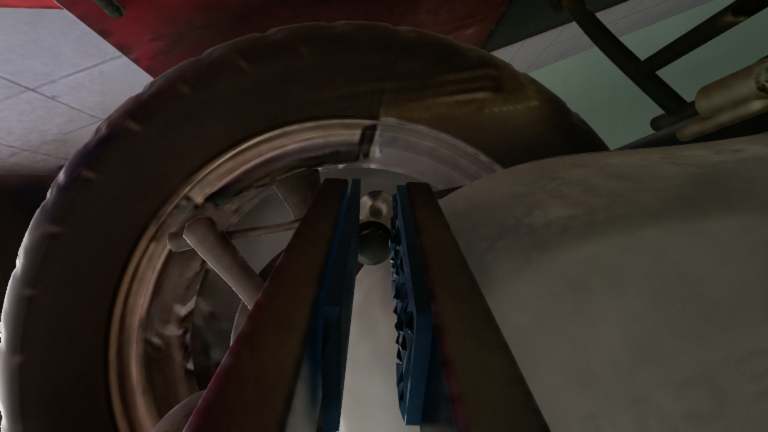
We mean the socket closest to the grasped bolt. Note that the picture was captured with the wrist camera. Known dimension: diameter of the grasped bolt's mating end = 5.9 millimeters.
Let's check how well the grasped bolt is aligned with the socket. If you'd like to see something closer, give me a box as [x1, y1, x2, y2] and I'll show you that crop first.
[320, 180, 420, 280]
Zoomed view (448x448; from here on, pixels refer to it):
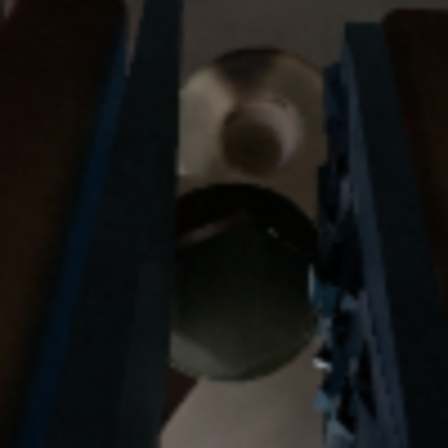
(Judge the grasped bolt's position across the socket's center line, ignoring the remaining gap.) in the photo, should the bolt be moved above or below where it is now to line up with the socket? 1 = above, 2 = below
1
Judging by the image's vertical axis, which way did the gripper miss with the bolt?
Down
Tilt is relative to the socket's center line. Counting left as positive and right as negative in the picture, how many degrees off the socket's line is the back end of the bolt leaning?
-5°
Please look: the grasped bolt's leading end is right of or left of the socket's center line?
left
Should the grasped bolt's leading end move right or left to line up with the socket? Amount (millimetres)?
6 mm right
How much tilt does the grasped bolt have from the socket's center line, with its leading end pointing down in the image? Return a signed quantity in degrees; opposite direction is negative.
-9
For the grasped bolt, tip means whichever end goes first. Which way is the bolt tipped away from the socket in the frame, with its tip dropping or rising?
rising
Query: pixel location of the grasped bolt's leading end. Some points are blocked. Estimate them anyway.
[181, 210]
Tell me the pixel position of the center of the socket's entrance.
[259, 135]
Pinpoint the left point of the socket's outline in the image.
[220, 135]
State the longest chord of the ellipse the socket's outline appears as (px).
78
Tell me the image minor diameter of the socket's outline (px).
76
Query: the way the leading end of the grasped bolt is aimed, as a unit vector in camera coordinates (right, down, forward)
[-0.15, -0.10, 0.98]
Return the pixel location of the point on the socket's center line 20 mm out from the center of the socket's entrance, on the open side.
[271, 113]
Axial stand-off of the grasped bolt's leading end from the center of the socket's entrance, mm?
Can't tell exactly when looking along the axis: about 0 to 14 mm. A look from the side would settle it.
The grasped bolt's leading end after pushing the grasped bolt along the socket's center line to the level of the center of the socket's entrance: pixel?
[181, 213]
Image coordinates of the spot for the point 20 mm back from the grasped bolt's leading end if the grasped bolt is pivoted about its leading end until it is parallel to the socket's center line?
[179, 200]
